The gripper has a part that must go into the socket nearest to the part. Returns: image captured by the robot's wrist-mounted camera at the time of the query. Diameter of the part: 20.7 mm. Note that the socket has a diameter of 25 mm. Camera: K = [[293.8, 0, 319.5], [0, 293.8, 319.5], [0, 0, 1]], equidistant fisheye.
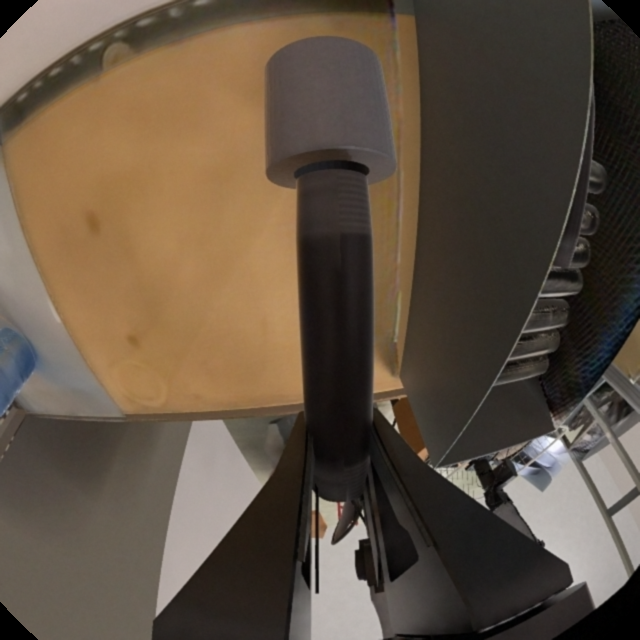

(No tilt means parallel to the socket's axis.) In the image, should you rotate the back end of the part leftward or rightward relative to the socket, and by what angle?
Rightward, 2°
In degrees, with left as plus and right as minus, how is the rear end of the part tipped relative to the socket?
+2°
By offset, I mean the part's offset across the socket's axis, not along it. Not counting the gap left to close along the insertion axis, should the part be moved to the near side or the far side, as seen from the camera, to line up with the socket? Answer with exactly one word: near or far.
far
